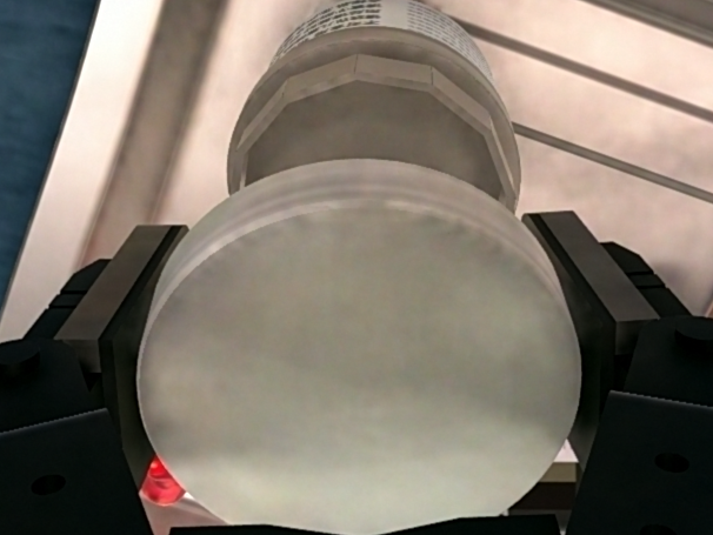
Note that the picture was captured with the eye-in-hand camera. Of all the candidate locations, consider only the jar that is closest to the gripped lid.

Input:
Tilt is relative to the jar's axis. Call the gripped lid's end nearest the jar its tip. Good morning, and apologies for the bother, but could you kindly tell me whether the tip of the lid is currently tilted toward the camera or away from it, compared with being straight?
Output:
Toward
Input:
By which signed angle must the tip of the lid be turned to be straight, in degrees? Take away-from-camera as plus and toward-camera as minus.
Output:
+4.9°
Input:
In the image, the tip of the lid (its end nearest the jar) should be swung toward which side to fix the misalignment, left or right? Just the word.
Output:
right
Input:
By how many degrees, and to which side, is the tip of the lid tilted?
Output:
4.5° to the left
